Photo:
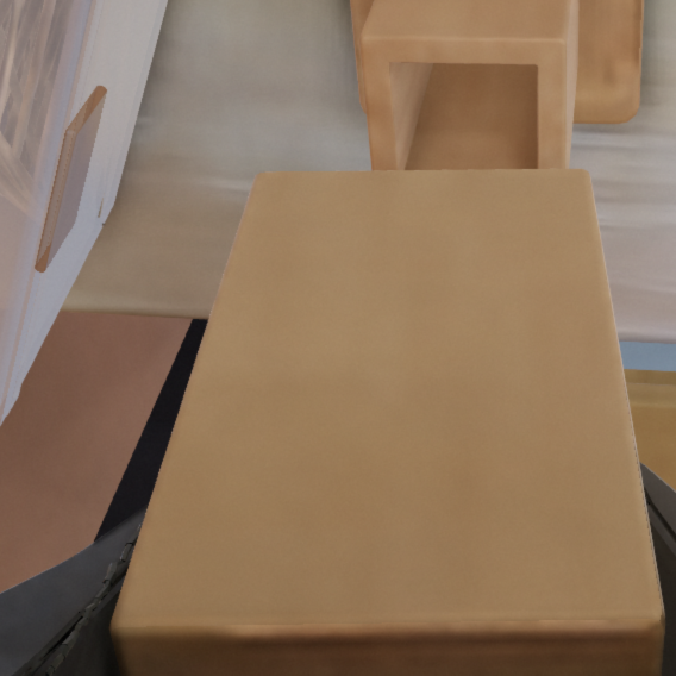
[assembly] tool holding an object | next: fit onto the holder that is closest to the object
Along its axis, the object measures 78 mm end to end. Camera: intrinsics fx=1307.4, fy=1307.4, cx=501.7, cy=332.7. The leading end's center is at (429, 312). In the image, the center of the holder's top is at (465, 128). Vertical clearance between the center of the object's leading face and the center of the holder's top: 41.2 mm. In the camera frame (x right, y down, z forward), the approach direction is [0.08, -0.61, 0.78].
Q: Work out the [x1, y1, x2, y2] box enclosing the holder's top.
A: [356, 34, 568, 215]

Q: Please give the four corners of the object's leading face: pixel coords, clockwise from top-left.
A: (252, 170), (591, 165), (583, 436), (286, 442)

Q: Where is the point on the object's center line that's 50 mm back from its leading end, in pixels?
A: (415, 572)

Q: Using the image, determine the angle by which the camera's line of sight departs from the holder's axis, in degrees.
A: 29.9°

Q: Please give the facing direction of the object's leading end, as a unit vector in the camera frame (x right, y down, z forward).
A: [-0.02, -0.54, 0.84]

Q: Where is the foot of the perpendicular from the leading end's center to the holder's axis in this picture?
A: (432, 282)

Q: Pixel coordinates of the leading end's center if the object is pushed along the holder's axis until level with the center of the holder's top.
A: (462, 156)

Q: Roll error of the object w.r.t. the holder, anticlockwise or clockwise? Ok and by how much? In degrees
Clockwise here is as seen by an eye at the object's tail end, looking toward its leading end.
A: Clockwise, 0.5°

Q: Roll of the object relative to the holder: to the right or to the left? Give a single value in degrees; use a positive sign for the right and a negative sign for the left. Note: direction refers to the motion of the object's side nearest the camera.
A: +0.5

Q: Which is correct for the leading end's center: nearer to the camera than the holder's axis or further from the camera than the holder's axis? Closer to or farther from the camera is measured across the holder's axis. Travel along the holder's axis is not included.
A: Further

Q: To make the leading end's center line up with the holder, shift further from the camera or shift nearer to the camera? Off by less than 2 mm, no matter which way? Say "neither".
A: Nearer

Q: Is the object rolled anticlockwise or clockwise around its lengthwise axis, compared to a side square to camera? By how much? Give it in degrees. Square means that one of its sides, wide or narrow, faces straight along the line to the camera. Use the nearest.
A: Anticlockwise, 4.7°

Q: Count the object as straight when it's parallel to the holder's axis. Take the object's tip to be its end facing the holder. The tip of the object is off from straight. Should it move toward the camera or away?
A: toward

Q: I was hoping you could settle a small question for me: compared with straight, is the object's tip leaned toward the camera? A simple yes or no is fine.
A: No

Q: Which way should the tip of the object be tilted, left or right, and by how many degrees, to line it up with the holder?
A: Right, 4.8 degrees

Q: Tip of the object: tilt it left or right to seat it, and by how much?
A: Right by 4.8°
